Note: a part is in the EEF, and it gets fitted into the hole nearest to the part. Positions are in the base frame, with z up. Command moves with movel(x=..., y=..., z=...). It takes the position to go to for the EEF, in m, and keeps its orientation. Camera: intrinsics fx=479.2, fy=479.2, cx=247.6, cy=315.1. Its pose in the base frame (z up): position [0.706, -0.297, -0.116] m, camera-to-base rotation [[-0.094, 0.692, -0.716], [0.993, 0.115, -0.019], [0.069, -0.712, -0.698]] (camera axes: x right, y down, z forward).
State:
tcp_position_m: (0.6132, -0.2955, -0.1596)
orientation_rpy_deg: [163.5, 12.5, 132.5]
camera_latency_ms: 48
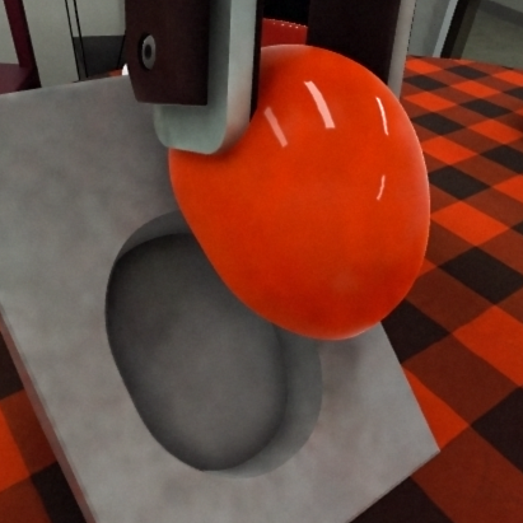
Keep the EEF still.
movel(x=0.6132, y=-0.2955, z=-0.1596)

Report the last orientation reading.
[163.5, 12.5, 132.5]

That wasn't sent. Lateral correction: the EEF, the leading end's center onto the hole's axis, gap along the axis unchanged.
movel(x=0.6369, y=-0.2995, z=-0.1717)
